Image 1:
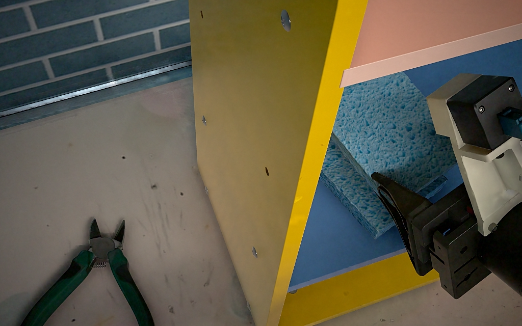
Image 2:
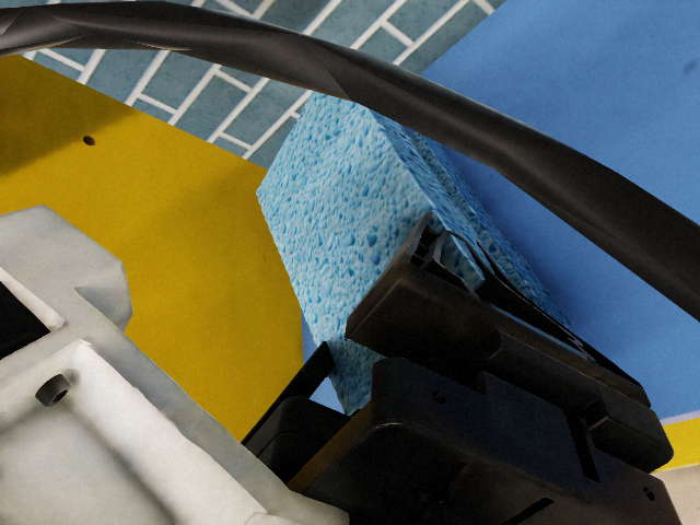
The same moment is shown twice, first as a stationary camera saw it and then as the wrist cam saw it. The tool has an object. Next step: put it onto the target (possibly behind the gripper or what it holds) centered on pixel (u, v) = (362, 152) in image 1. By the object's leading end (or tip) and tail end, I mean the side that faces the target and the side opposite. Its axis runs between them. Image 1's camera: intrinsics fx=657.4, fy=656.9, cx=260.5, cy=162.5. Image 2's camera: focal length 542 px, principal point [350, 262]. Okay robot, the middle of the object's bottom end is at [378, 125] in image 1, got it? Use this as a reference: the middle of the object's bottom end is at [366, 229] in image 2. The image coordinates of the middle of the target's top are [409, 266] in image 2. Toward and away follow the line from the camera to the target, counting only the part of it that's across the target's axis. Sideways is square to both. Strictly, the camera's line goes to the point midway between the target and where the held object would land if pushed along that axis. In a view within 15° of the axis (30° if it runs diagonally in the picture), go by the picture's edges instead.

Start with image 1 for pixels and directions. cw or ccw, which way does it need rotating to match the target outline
ccw
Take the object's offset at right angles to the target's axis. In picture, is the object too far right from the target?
Yes
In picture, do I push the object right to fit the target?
No
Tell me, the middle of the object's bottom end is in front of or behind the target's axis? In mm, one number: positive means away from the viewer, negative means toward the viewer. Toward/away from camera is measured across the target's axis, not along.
+7.3
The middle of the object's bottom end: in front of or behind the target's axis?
Behind
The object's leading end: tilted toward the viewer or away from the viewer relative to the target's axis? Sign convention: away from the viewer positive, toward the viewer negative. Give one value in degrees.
+10
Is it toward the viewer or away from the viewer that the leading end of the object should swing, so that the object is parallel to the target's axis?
Toward
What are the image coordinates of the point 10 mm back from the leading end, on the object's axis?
[381, 120]
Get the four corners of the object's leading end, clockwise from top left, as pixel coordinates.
[293, 93], [367, 44], [467, 157], [390, 213]
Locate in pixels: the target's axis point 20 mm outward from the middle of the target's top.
[367, 139]
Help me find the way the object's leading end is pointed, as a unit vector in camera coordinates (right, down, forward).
[0.00, 0.33, 0.94]
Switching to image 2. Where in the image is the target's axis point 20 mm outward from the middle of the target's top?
[376, 253]
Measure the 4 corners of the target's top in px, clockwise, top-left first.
[415, 125], [551, 315], [401, 438], [321, 236]
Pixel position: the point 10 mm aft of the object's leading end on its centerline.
[346, 226]
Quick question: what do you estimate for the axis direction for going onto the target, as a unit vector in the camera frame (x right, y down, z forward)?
[0.74, 0.27, 0.62]
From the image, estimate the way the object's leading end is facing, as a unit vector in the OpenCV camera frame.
[0.78, 0.09, 0.62]
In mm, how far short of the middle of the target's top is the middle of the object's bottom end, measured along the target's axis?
33.1 mm
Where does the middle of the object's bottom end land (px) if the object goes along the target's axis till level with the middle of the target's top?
[422, 253]
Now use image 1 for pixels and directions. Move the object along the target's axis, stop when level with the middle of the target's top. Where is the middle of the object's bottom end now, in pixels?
[370, 147]
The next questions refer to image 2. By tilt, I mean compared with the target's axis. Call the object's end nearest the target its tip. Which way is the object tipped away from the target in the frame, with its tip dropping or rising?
rising
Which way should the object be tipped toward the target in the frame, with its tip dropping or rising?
dropping
